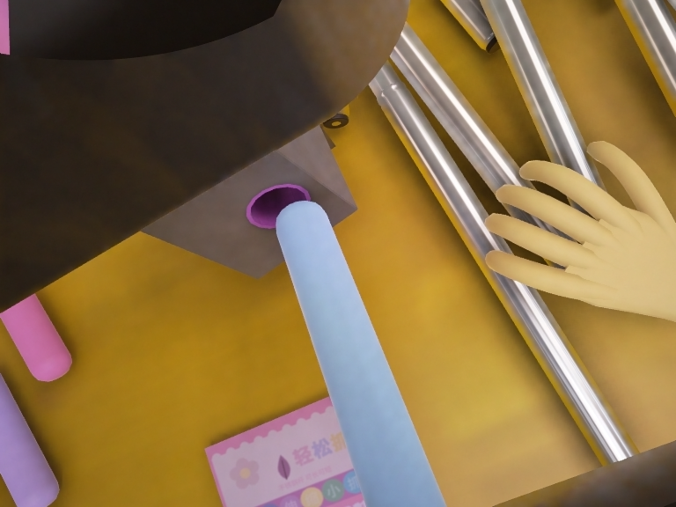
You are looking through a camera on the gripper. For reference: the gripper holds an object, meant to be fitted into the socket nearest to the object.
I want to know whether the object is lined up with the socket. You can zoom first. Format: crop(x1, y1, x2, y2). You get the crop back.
crop(200, 150, 440, 390)
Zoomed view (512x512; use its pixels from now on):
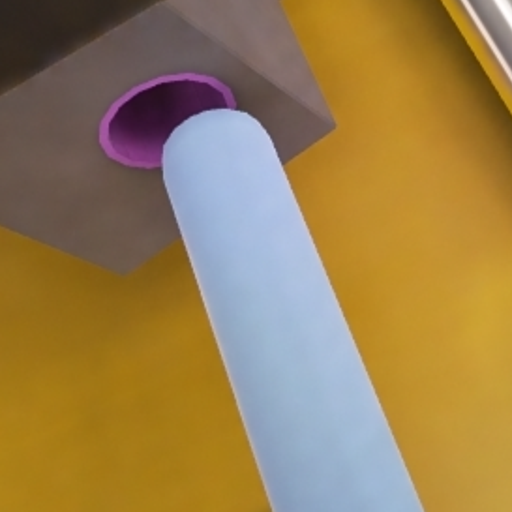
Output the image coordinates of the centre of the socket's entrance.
(168, 122)
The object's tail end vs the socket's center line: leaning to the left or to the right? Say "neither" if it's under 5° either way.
neither
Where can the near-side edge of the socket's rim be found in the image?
(153, 85)
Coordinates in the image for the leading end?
(211, 141)
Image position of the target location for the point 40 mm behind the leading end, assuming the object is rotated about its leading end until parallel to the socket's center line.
(334, 460)
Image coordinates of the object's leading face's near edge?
(199, 107)
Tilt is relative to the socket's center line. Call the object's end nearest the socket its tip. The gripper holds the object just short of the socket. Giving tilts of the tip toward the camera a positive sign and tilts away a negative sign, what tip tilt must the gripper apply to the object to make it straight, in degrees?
+4°
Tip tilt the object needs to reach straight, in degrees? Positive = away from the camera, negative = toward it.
-4°
